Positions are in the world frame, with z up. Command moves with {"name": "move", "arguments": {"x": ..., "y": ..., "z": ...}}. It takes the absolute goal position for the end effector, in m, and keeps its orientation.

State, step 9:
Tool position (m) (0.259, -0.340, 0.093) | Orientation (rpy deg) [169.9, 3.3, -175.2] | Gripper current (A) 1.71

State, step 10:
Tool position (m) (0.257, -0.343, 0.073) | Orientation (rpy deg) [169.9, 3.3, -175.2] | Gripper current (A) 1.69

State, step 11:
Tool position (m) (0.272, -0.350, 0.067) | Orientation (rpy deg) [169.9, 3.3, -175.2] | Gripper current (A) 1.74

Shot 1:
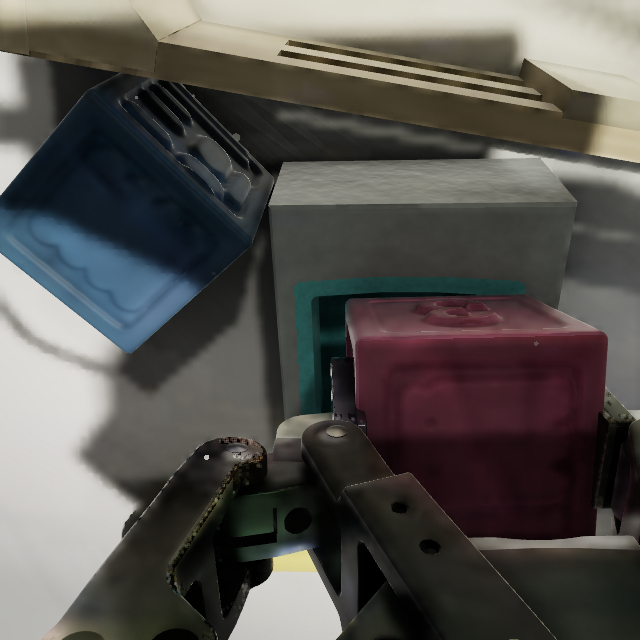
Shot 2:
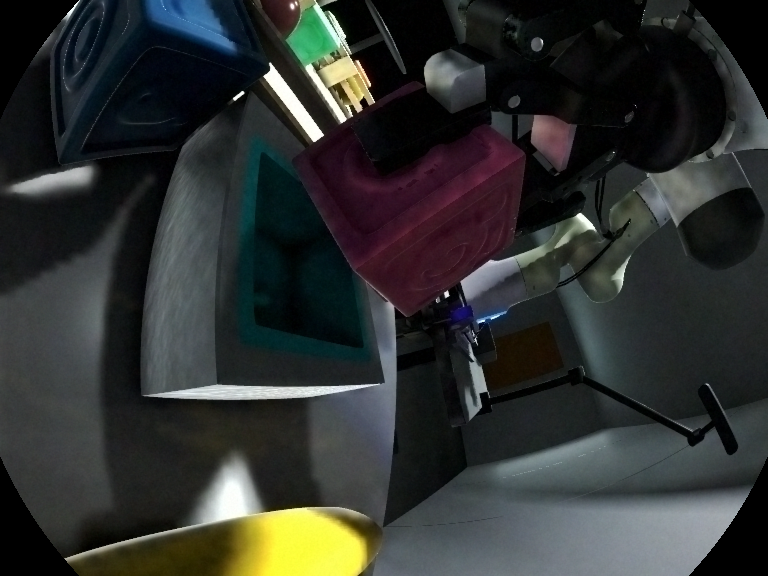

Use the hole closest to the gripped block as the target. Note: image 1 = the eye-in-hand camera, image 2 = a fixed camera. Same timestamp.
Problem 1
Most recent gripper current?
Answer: 1.74 A
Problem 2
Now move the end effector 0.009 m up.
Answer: {"name": "move", "arguments": {"x": 0.272, "y": -0.350, "z": 0.076}}
